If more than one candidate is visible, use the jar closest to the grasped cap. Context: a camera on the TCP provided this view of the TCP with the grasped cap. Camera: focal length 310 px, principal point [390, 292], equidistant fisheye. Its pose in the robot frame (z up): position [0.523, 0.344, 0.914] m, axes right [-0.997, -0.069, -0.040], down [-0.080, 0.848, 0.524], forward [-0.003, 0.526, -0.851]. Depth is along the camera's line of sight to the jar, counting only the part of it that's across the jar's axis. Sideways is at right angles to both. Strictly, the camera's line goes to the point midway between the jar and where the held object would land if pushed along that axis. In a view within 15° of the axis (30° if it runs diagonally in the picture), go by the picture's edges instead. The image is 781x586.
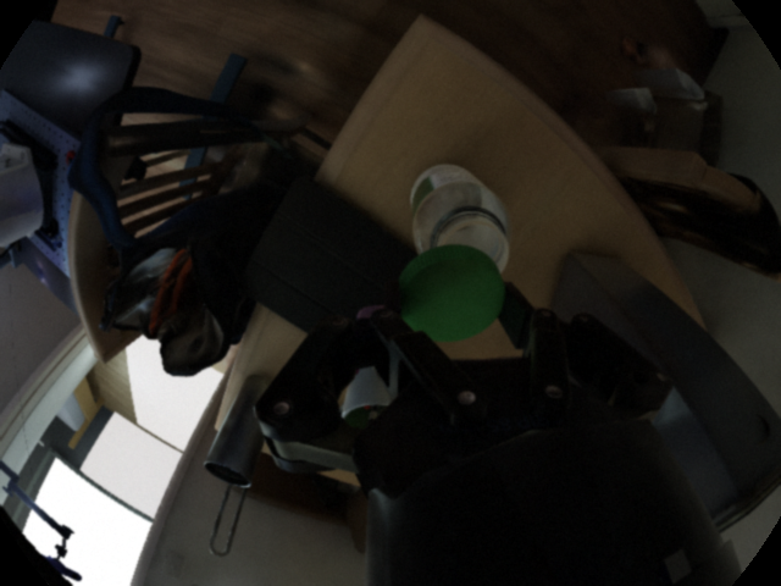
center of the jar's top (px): [475, 256]
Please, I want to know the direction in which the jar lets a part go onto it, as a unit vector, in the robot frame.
[0.00, 0.00, -1.00]
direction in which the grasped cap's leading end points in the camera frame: [0.01, -0.61, 0.79]
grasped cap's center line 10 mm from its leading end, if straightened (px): [452, 301]
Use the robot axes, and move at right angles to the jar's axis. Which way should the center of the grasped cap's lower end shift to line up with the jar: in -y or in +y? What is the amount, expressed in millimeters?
6.6 mm -y
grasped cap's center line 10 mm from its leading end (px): [452, 302]
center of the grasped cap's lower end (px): [450, 291]
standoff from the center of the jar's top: 36.0 mm
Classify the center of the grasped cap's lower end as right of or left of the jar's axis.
left
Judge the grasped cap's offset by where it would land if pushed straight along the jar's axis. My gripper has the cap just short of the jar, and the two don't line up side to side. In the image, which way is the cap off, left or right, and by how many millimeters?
Left, 21.3 mm
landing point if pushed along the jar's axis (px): [443, 262]
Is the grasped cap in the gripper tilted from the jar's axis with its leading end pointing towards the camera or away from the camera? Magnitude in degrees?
6° towards
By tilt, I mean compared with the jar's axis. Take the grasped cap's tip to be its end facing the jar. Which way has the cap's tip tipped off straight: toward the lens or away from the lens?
Toward the lens, by 6°.
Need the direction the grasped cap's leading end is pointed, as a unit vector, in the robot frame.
[0.04, -0.10, -0.99]
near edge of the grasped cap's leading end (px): [432, 248]
